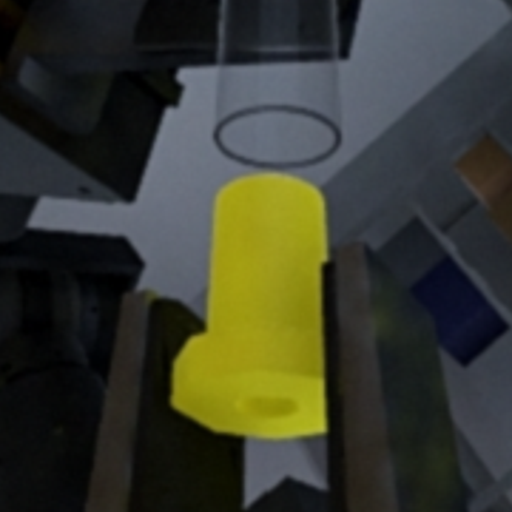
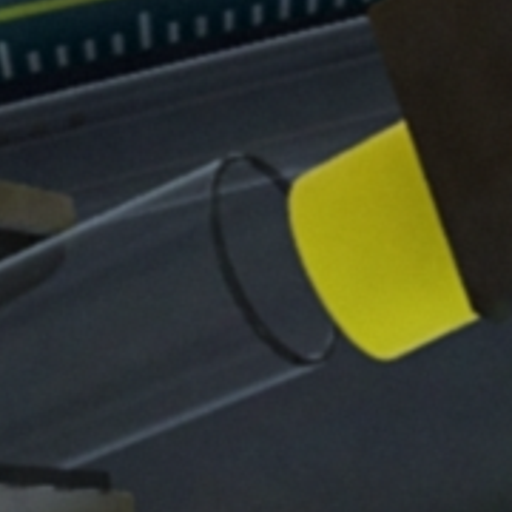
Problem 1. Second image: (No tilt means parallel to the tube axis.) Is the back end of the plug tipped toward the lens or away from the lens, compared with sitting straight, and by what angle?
Away from the lens, 5°
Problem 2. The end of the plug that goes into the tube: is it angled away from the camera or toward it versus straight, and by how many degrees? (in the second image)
Toward the camera, 5°
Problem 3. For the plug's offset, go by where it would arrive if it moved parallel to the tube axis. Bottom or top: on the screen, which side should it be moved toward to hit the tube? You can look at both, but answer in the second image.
top
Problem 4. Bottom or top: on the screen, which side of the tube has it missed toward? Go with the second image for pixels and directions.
bottom
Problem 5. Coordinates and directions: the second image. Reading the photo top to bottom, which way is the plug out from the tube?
Toward the bottom
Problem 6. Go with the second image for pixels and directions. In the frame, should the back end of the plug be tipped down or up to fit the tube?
down
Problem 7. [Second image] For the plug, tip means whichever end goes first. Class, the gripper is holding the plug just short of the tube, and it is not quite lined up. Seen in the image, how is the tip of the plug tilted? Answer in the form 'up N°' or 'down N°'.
down 3°
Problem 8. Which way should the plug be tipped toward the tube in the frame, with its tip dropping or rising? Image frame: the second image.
rising
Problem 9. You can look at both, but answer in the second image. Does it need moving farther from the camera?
Yes.
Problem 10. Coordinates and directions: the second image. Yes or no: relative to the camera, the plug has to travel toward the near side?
No
